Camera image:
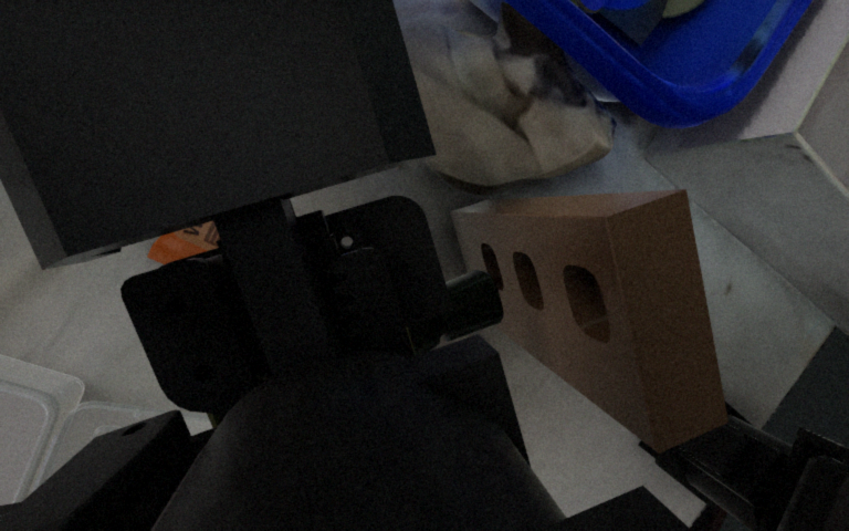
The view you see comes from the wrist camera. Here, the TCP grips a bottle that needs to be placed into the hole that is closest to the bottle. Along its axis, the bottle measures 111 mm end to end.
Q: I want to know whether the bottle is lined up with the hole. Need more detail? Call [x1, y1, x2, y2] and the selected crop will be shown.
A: [380, 220, 590, 430]
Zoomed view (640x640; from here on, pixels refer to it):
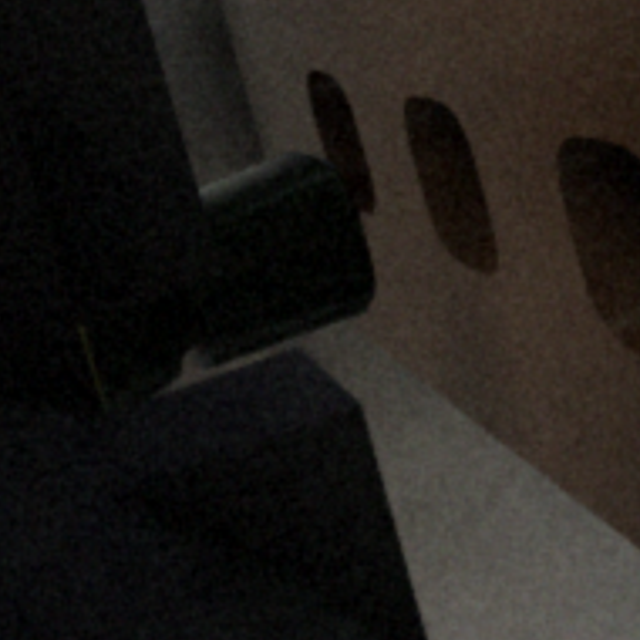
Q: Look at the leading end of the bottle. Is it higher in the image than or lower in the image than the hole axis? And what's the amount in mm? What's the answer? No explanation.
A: 0.4 mm lower
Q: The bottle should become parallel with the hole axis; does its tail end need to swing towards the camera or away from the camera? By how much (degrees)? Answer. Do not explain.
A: 7° away
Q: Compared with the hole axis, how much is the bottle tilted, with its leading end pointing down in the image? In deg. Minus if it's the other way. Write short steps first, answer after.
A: Leading end at (336, 227)
30 mm back along its center line: (135, 304)
If it were straight, that would be at (130, 301)
The difference has a component of 4.3 px down in the image
At about 7.65 px/mm, that's 4.3 / 7.65 = 0.6 mm
Its tail end leans asin(0.6 / 30) = 1° that way, so its leading end points up in the image
=> -1
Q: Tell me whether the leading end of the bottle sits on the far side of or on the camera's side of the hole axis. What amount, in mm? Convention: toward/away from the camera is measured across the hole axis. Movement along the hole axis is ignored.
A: 1.7 mm to the camera's side
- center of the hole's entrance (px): (449, 184)
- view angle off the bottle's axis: 68°
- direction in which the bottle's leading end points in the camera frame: [0.91, -0.31, 0.26]
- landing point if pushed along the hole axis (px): (454, 185)
